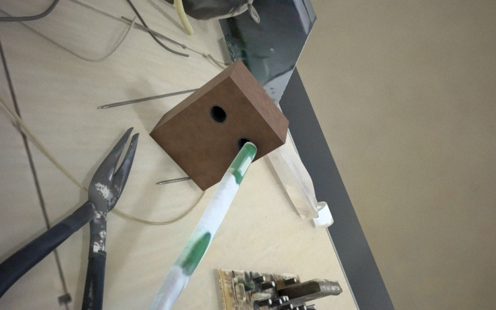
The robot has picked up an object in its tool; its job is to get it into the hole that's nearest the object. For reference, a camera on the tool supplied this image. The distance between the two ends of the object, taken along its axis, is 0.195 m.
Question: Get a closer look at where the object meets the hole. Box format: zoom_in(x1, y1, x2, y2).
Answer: zoom_in(190, 90, 290, 190)
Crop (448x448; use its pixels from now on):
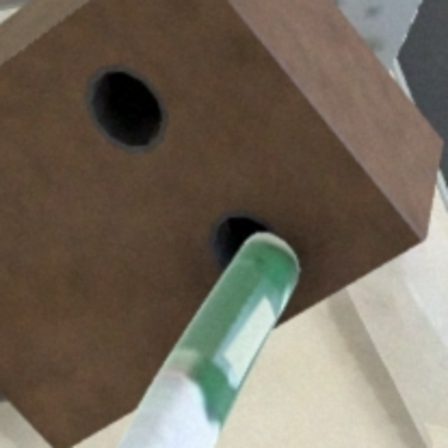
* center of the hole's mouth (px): [247, 251]
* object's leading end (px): [272, 260]
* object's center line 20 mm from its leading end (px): [230, 334]
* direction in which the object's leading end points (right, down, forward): [0.32, -0.57, 0.76]
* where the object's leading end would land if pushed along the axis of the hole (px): [274, 254]
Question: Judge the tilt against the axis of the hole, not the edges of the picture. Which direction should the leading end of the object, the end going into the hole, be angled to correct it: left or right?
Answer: left
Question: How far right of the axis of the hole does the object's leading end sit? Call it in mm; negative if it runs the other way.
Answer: 4.2
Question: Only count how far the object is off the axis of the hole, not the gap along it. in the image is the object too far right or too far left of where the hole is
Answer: too far right
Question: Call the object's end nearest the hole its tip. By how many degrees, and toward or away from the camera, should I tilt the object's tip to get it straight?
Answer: 6.6 degrees, away from the camera.
